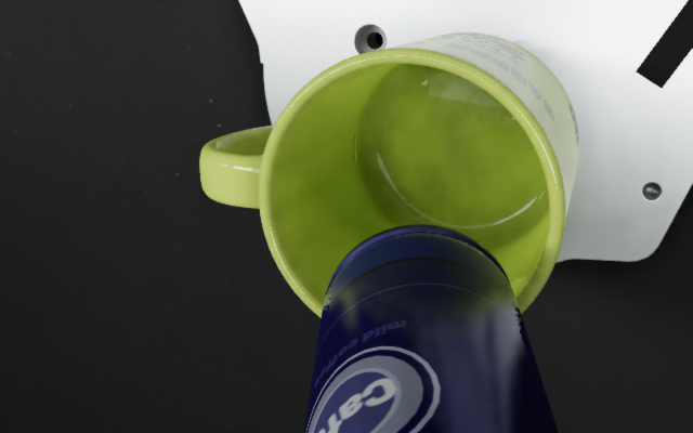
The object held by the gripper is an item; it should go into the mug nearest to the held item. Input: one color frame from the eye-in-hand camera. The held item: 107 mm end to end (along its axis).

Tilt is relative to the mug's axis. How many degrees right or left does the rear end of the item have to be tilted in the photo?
16° left.

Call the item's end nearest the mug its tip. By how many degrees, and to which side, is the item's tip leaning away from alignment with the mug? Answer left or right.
16 degrees, left

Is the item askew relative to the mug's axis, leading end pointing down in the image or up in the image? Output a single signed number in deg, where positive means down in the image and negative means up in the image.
-6

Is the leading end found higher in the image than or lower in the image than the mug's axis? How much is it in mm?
24 mm lower
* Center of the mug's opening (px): (401, 209)
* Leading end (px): (418, 311)
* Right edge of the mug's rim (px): (551, 222)
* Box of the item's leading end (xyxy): [324, 223, 514, 391]
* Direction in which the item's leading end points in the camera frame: [0.04, -0.37, 0.93]
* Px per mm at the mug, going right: 3.6
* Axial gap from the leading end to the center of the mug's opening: 11 mm
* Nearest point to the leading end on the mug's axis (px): (391, 219)
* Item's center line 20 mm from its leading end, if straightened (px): (399, 341)
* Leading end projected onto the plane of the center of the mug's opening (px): (427, 296)
